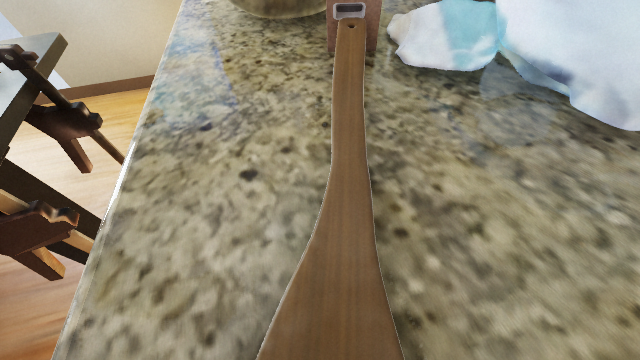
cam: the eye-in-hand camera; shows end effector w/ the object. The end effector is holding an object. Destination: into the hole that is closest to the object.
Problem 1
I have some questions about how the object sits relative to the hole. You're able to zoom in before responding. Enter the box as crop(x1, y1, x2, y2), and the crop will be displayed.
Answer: crop(310, 0, 410, 100)
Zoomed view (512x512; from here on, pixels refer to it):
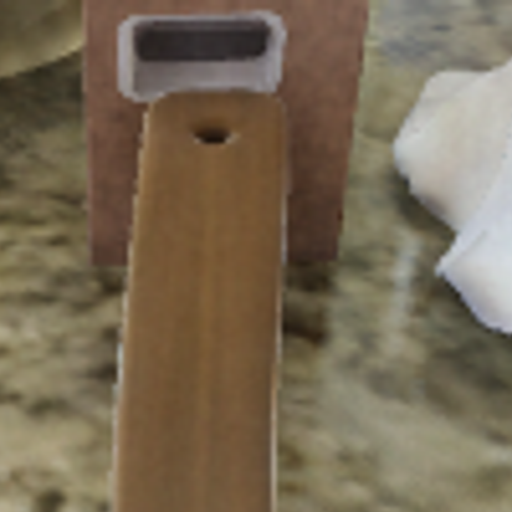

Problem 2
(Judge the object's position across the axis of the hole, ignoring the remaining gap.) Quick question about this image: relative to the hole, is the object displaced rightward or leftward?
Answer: It's displaced rightward.

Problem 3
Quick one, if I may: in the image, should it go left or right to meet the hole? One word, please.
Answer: left

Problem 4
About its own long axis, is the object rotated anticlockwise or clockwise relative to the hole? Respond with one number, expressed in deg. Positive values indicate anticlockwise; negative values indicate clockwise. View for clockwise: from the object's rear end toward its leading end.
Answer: -1

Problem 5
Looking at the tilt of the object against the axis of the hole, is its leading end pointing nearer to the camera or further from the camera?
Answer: nearer

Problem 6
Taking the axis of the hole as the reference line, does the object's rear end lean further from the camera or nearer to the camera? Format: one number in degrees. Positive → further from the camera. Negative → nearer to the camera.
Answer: +4

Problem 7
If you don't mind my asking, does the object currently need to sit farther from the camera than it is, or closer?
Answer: closer

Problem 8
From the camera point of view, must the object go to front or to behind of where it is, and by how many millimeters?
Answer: To front, 7.1 mm

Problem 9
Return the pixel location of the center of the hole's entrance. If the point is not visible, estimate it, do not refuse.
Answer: (200, 58)

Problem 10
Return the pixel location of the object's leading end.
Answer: (215, 115)

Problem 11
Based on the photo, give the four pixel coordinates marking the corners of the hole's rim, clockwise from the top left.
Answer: (127, 22), (275, 17), (269, 93), (127, 96)

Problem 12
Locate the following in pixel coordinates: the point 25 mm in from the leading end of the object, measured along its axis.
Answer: (212, 183)

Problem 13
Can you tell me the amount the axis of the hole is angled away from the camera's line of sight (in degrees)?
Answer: 16 deg

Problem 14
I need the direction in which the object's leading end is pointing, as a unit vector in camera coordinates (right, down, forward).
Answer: [0.09, -0.83, 0.55]

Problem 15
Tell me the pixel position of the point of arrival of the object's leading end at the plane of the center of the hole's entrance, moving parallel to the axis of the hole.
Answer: (215, 102)

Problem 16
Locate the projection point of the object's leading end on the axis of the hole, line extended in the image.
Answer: (199, 69)

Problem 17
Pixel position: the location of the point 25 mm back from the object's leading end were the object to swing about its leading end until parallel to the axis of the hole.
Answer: (214, 170)
